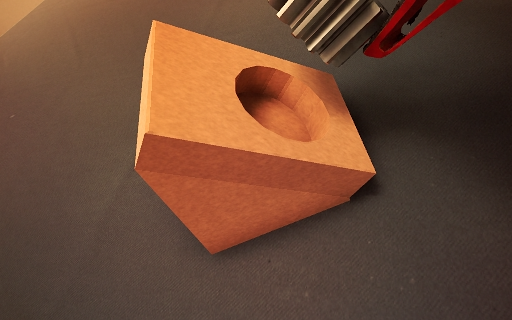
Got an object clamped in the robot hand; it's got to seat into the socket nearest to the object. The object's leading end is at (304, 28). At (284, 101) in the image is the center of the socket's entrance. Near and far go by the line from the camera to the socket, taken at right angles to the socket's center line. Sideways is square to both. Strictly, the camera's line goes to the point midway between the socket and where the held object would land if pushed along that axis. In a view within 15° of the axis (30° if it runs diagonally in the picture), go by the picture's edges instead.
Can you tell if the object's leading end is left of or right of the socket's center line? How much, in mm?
Left, 8.1 mm

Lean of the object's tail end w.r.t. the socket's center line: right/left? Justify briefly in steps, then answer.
Leading end at (304, 28)
10 mm back along its center line: (323, 8)
If it were straight, that would be at (317, 5)
The difference has a component of 5.9 px right
At about 2.6 px/mm, that's 5.9 / 2.6 = 2.3 mm
Its tail end leans asin(2.3 / 10) = 13° that way, so its leading end points left
So: Right

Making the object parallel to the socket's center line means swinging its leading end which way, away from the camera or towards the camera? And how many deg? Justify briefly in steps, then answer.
If it were straight, the object would be seen about 69° from end-on
It's seen about 78° from end-on
Its tail end leans 78 - 69 = 9° away from the camera, so its leading end points towards the camera
So: Away, 9°

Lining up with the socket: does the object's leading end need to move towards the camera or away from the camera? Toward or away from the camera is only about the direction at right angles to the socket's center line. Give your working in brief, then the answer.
Leading end at (304, 28), socket at (284, 101)
Gap along the axis ≈ 21.7 mm
Pushed straight in, it lands at (280, 70)
Its miss has a component of 23.9 px away from the camera
Scale that way ≈ 1.22 px/mm
Offset = 23.9 / 1.22 = 19.6 mm
So: Towards

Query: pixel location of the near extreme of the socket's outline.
(268, 130)

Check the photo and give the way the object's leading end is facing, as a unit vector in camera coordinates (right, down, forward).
[-0.63, 0.56, 0.54]

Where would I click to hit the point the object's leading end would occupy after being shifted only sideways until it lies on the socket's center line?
(311, 57)
